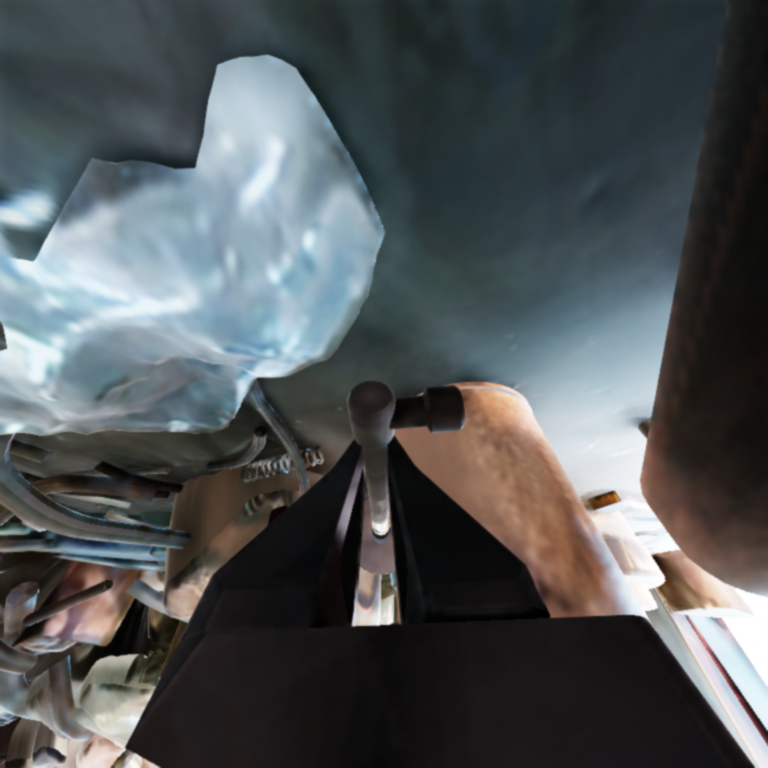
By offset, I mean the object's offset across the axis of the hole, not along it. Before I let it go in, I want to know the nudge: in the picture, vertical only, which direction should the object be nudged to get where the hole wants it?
Down

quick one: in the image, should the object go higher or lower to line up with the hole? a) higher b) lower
b

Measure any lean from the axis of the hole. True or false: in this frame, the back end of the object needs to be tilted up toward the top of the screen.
False

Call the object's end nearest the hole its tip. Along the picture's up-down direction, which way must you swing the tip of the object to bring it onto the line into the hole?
Upward

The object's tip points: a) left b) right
b

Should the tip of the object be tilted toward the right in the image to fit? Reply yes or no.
no
